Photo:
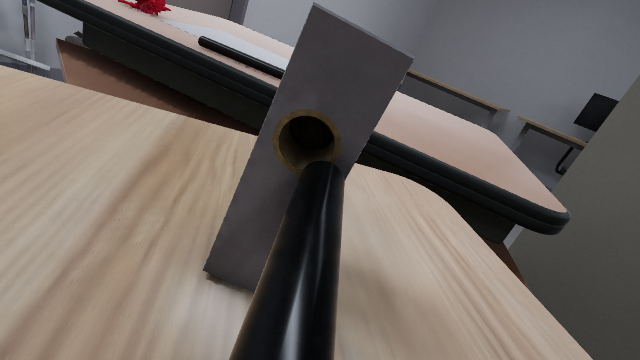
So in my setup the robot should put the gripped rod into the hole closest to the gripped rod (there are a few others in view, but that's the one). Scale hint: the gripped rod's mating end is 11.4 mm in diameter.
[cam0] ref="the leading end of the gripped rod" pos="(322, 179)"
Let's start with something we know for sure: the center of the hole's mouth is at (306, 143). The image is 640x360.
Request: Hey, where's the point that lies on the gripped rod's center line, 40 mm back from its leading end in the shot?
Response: (296, 296)
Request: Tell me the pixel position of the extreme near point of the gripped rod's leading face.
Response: (328, 159)
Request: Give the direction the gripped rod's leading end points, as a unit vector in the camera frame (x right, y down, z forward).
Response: [0.10, -0.41, 0.91]
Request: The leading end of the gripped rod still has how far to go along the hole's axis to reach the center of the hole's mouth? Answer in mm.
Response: 4 mm
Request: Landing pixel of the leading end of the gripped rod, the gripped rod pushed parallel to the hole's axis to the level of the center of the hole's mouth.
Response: (323, 173)
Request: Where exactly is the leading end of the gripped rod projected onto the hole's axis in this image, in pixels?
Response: (304, 149)
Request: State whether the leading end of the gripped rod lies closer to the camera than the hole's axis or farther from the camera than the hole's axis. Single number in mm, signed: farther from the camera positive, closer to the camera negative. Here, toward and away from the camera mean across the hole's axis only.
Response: +7
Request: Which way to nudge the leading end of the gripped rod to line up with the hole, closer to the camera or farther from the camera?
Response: closer
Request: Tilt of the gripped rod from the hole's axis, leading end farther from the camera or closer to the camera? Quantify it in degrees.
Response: closer, 1°
